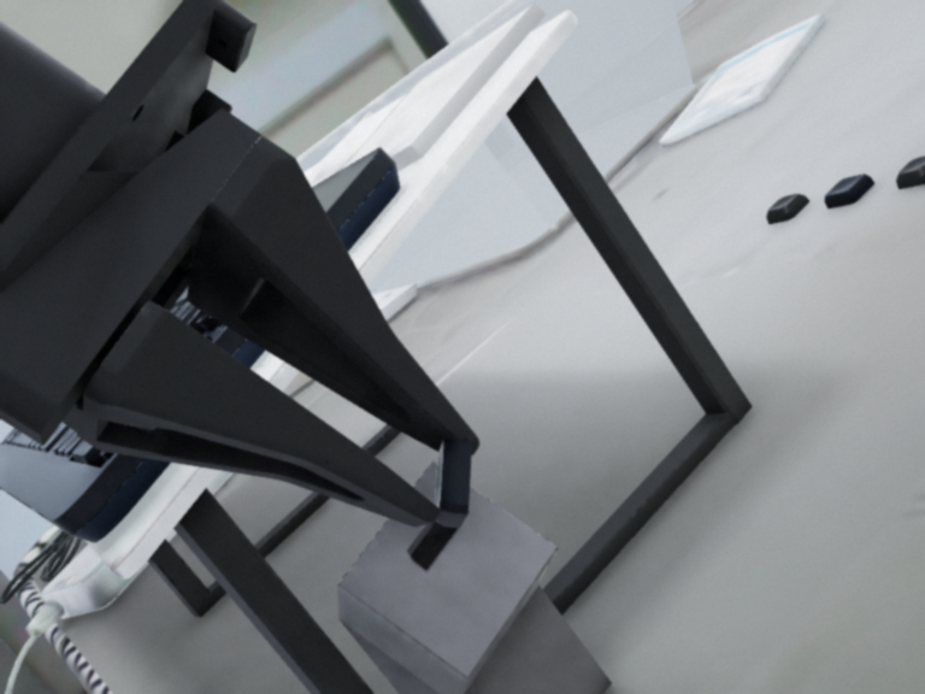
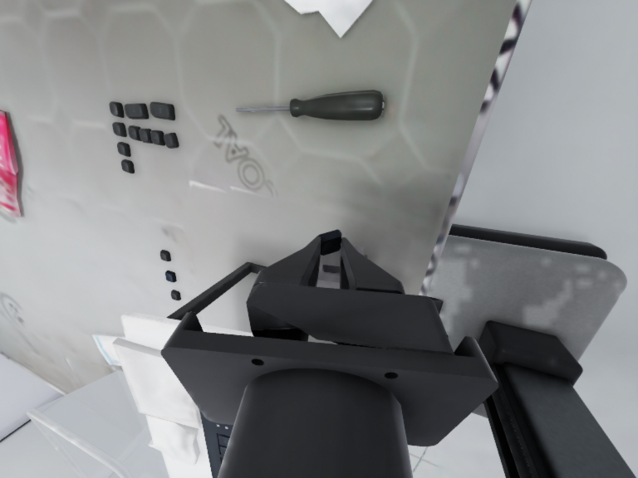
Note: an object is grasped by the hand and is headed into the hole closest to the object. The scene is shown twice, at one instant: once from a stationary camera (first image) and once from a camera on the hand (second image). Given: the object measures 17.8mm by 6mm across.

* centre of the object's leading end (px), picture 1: (447, 490)
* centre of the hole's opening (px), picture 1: (437, 533)
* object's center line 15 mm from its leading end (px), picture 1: (454, 474)
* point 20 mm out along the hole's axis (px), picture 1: (442, 507)
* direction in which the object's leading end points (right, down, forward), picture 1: [-0.11, 0.34, 0.93]
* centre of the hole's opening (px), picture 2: (333, 269)
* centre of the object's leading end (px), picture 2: (329, 251)
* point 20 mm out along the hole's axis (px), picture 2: (332, 256)
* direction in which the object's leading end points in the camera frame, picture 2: [-0.01, 0.66, 0.75]
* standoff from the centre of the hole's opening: 26.9 mm
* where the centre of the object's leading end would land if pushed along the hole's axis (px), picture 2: (330, 269)
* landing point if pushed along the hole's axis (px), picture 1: (440, 526)

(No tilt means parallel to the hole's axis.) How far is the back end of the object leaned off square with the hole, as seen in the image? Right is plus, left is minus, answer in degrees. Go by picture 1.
3°

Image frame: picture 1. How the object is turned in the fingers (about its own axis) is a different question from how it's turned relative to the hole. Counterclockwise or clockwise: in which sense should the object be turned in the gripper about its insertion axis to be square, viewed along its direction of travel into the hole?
Clockwise

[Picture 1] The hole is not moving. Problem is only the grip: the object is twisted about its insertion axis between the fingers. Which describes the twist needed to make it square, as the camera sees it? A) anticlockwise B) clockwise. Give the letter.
B

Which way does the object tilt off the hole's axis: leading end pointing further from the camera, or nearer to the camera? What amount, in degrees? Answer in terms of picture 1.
further, 6°

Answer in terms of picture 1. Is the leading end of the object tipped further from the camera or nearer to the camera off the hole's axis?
further

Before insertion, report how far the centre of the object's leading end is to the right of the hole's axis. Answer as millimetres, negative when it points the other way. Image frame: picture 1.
0.3

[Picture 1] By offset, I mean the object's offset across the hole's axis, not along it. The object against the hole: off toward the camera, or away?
away

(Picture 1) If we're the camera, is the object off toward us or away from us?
away from us

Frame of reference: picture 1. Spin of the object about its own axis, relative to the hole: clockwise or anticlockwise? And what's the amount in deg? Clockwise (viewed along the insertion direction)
anticlockwise, 32°

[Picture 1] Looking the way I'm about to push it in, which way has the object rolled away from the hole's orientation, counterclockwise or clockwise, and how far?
Counterclockwise, 32°.

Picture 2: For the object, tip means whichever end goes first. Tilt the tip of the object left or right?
Right

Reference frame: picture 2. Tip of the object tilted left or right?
Left
